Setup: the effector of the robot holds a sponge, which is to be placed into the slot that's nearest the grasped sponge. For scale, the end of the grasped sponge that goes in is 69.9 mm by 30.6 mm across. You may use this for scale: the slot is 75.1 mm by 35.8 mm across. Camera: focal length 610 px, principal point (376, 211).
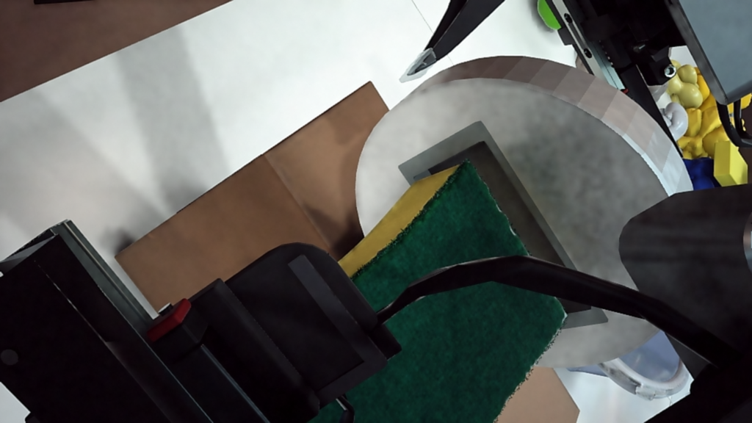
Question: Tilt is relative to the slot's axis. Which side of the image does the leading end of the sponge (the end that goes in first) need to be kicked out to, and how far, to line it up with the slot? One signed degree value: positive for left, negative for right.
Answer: 6°
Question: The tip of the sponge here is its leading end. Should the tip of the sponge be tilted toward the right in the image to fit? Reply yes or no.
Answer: no
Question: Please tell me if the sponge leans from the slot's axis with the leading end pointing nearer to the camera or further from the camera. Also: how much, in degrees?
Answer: 8° nearer
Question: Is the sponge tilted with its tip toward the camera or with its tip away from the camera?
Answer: It's tilted 8° with its tip toward the camera.
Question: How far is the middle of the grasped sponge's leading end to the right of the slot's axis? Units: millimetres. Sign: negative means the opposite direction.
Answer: -2
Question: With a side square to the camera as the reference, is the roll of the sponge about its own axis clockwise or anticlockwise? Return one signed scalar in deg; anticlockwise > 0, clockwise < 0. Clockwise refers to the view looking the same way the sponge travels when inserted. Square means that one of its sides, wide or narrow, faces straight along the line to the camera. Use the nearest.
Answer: -26
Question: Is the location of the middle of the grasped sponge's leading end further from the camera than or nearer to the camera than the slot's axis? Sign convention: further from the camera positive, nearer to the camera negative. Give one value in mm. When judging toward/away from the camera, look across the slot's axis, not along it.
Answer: -1
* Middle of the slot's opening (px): (499, 240)
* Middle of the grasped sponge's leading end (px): (492, 244)
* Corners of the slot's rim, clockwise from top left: (410, 175), (484, 140), (592, 308), (512, 324)
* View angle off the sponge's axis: 49°
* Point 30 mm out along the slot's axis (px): (468, 289)
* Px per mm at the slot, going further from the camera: 2.0
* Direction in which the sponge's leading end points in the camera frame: [0.60, -0.55, 0.58]
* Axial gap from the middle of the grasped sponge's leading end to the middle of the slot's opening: 5 mm
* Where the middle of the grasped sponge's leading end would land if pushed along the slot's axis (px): (497, 236)
